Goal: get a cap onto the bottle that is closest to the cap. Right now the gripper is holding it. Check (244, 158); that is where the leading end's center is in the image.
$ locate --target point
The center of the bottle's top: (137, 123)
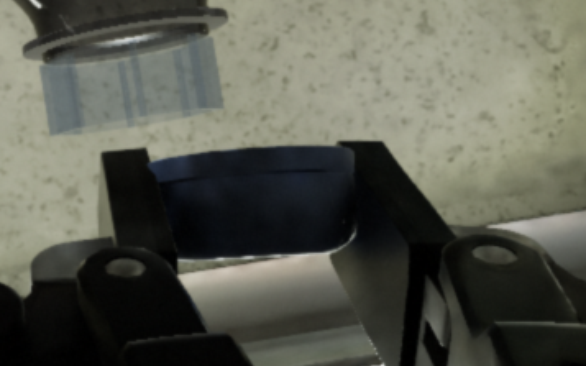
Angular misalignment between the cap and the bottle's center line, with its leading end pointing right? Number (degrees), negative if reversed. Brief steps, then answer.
Leading end at (244, 158)
10 mm back along its center line: (249, 223)
If it were straight, that would be at (254, 223)
The difference has a component of 5.0 px left
At about 6.65 px/mm, that's 5.0 / 6.65 = 0.8 mm
Its back end leans asin(0.8 / 10) = 5° that way, so its leading end points right
So: +5
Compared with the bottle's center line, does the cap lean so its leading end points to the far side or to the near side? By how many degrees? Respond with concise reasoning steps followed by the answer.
If it were straight, the cap would be seen about 90° from end-on
It's seen about 84° from end-on
Its back end leans 90 - 84 = 6° to the near side, so its leading end points to the far side
So: 6 degrees to the far side
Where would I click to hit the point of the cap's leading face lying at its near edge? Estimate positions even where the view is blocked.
(249, 147)
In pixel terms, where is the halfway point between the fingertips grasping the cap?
(237, 201)
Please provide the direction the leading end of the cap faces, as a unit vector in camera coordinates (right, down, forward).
[-0.06, -0.99, 0.11]
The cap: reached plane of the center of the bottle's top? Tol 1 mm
no
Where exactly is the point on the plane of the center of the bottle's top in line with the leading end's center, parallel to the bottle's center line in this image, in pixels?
(236, 108)
